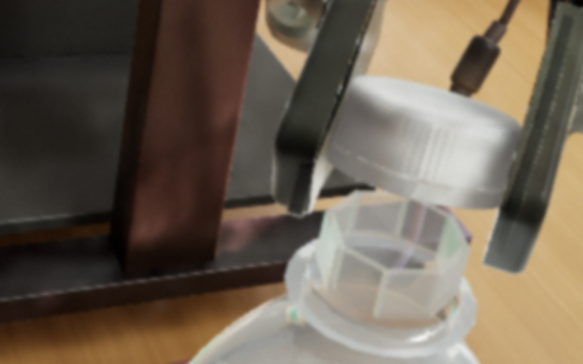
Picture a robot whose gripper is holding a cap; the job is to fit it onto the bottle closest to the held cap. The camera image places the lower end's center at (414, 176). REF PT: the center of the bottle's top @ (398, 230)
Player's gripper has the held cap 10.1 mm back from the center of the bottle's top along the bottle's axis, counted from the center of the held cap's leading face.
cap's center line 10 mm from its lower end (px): (431, 114)
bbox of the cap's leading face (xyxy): [323, 145, 505, 210]
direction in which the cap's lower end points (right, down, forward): [-0.26, 0.96, 0.14]
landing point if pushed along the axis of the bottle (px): (400, 230)

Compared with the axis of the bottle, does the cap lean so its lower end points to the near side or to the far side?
near side

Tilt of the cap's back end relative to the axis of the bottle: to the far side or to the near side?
far side

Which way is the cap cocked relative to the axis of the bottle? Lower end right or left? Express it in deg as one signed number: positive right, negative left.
-1

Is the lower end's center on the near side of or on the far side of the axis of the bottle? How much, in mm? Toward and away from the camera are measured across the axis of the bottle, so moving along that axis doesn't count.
far side, 0.3 mm
